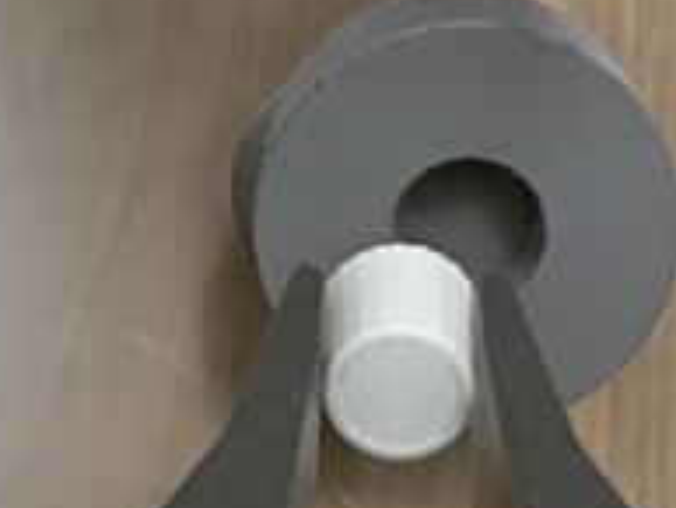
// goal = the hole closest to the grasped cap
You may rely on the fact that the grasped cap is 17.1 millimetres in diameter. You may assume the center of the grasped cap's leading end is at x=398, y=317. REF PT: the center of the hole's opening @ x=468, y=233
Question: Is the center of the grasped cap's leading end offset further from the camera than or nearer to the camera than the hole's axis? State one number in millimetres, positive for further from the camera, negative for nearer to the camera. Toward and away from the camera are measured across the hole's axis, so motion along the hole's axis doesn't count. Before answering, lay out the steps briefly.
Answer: Leading end at x=398, y=317, hole at x=468, y=233
Gap along the axis ≈ 35.0 mm
Pushed straight in, it lands at x=394, y=215
Its miss has a component of 26.0 px nearer to the camera
Scale that way ≈ 7.61 px/mm
Offset = 26.0 / 7.61 = 3.4 mm
Final answer: -3.4
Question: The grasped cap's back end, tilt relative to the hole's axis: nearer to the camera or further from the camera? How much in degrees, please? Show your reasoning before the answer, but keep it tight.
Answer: Leading end at x=398, y=317
10 mm back along its center line: x=399, y=361
If it were straight, that would be at x=400, y=353
The difference has a component of 7.7 px further from the camera
At about 9.42 px/mm, that's 7.7 / 9.42 = 0.8 mm
Its back end leans asin(0.8 / 10) = 5° that way, so its leading end points nearer to the camera
Final answer: Further, 5°
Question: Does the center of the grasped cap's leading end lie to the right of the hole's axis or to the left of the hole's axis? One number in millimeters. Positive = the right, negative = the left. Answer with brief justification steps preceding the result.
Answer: Leading end at x=398, y=317, hole at x=468, y=233
Gap along the axis ≈ 35.0 mm
Pushed straight in, it lands at x=394, y=215
Its miss has a component of 71.5 px to the left
Scale that way ≈ 7.98 px/mm
Offset = 71.5 / 7.98 = 9.0 mm
Final answer: -9.0
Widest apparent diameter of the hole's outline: 158 px
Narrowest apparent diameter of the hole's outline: 150 px
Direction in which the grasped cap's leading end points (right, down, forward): [0.00, -0.31, 0.95]
